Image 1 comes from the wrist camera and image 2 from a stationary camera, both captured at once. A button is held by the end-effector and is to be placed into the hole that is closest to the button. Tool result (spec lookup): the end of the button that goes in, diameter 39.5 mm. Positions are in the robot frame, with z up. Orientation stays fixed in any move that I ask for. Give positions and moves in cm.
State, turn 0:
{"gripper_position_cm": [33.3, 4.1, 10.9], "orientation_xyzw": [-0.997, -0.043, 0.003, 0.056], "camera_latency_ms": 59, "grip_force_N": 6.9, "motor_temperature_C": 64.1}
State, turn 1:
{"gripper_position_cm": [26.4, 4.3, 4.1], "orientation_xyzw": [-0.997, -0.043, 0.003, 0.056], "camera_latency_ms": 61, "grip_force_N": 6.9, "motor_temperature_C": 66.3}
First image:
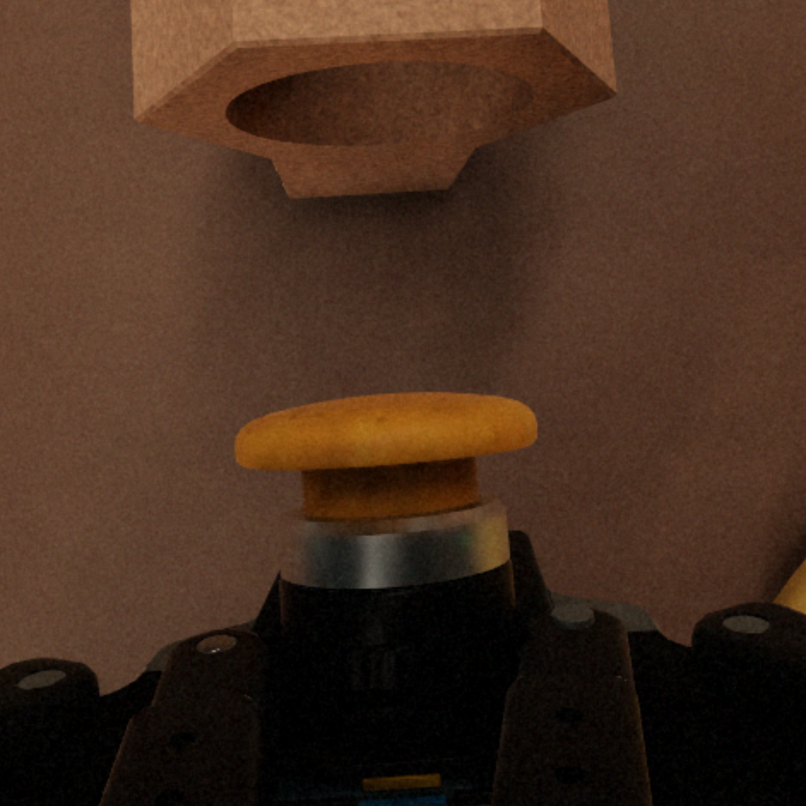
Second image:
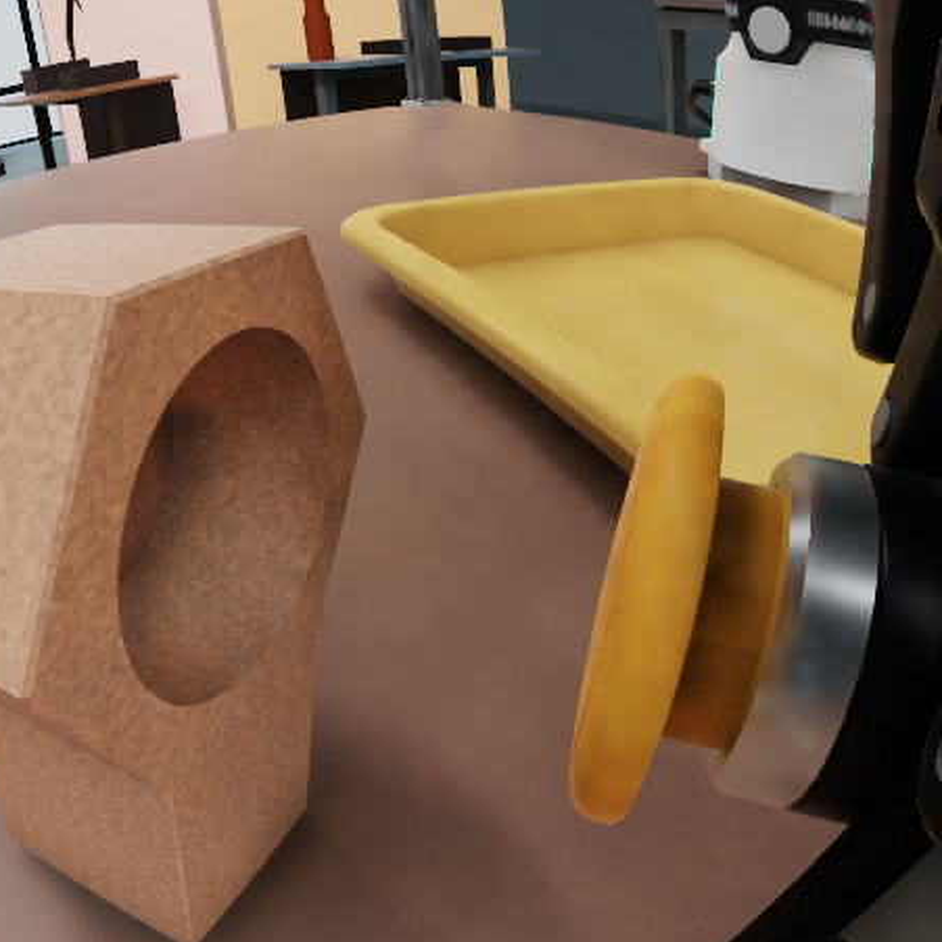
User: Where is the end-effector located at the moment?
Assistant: [26.4, 4.3, 4.1]
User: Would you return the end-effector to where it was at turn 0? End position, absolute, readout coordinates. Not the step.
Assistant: [33.3, 4.1, 10.9]
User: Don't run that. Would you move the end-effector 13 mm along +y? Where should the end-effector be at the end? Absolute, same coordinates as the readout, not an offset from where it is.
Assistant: [26.4, 5.6, 4.1]
